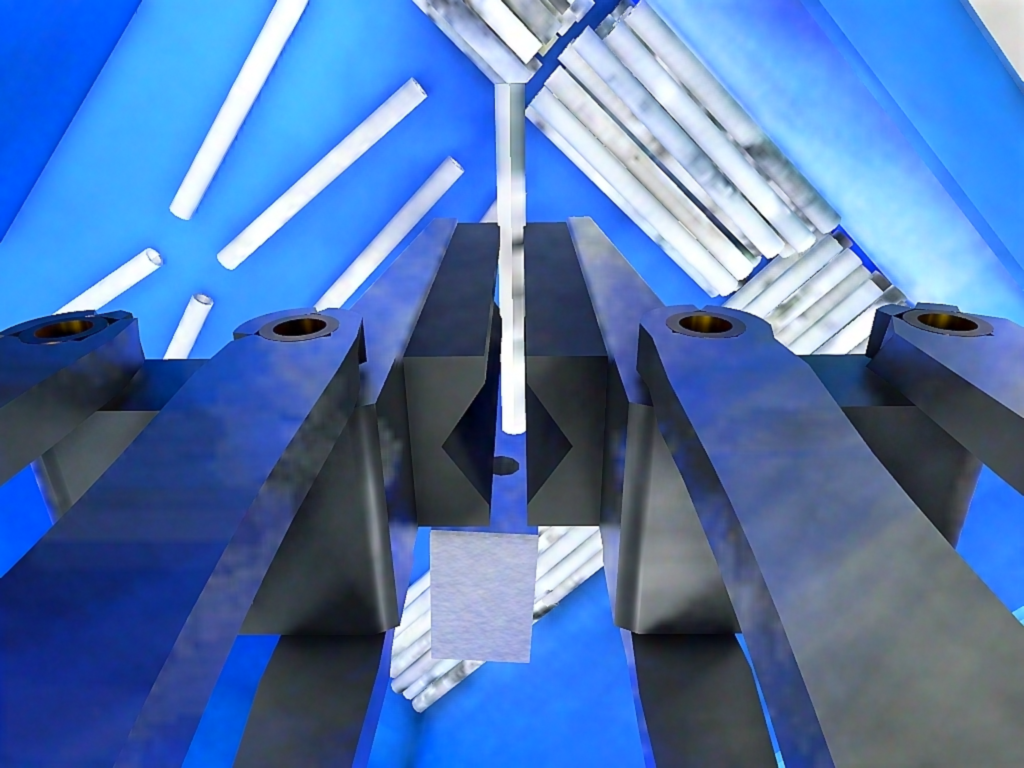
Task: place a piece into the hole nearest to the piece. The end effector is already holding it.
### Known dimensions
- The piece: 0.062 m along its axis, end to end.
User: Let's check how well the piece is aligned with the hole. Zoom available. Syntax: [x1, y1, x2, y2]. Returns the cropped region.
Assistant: [410, 260, 640, 490]
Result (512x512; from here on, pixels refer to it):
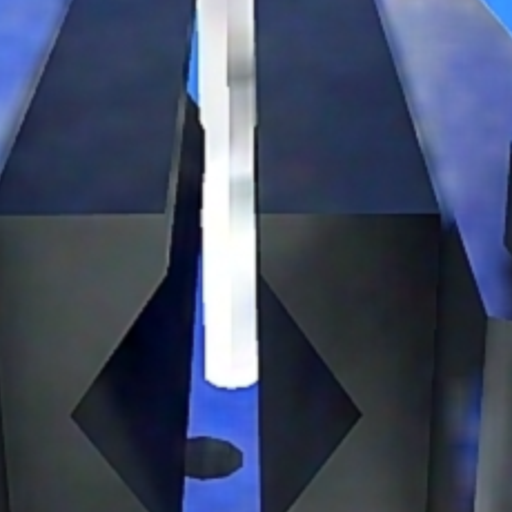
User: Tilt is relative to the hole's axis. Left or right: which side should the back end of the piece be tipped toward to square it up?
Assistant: Right
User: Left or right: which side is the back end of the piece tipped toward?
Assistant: Left
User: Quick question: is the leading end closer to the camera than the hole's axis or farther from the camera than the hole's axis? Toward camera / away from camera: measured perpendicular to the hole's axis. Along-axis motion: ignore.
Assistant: Farther
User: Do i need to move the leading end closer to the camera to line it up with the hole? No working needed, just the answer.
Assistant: Yes
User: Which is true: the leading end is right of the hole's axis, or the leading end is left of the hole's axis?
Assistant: Right
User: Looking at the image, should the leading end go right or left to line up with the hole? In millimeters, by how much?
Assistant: Left, 2 mm
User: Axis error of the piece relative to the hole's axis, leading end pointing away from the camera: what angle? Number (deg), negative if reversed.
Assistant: -0.6
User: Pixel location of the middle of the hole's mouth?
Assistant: [203, 457]
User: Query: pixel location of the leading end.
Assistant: [232, 374]
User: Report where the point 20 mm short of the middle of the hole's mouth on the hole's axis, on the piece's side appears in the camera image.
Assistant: [212, 254]
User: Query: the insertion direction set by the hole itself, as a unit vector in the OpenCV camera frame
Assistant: [-0.04, 0.90, 0.44]
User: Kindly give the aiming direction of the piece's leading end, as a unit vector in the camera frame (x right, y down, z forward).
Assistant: [0.02, 0.90, 0.43]
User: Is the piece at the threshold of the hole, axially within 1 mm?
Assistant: No
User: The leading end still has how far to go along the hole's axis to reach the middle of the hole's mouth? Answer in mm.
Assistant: 7 mm
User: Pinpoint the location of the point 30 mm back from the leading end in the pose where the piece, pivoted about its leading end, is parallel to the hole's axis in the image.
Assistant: [249, 46]
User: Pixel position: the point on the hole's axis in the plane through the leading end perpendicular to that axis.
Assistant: [206, 387]
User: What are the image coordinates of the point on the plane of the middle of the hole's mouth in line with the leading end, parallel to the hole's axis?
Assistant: [229, 444]
